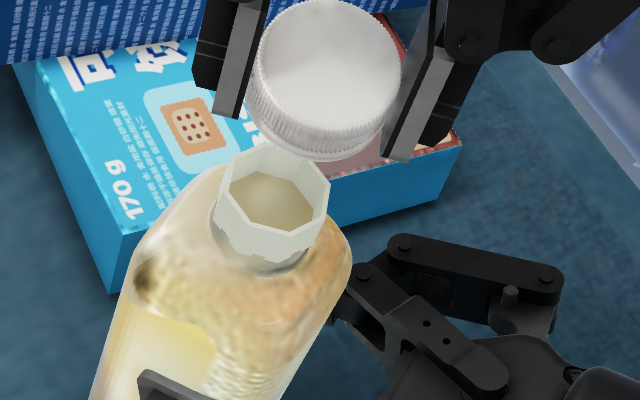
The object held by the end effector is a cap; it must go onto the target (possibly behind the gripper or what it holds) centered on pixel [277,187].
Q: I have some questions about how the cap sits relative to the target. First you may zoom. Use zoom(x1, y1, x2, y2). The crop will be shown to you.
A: zoom(120, 0, 470, 350)
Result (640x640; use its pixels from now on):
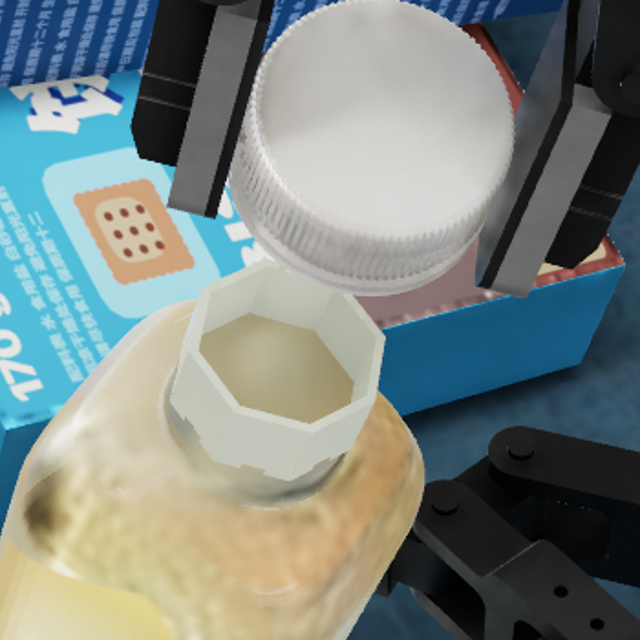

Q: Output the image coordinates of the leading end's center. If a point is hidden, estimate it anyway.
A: [360, 171]

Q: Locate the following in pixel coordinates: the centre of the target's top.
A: [287, 343]

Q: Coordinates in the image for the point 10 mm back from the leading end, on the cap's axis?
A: [374, 140]

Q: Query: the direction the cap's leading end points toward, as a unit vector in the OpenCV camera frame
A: [-0.19, 0.34, 0.92]

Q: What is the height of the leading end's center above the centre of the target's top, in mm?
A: 43.2

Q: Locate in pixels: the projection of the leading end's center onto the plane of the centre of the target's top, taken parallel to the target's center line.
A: [286, 342]

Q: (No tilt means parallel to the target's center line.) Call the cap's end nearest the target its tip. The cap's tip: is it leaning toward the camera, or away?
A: away

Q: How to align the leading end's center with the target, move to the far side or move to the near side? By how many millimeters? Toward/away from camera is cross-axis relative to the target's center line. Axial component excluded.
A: 0.2 mm to the near side

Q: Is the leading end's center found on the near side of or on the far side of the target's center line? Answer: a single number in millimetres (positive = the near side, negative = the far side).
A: -0.2
